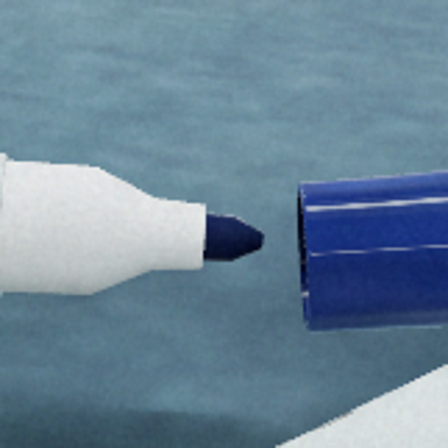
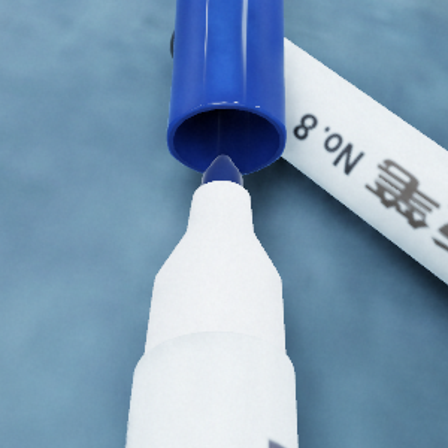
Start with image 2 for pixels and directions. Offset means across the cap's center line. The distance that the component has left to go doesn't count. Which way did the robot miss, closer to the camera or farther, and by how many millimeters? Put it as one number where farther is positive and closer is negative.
-2.0 mm

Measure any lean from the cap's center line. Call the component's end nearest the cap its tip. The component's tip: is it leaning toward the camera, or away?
away
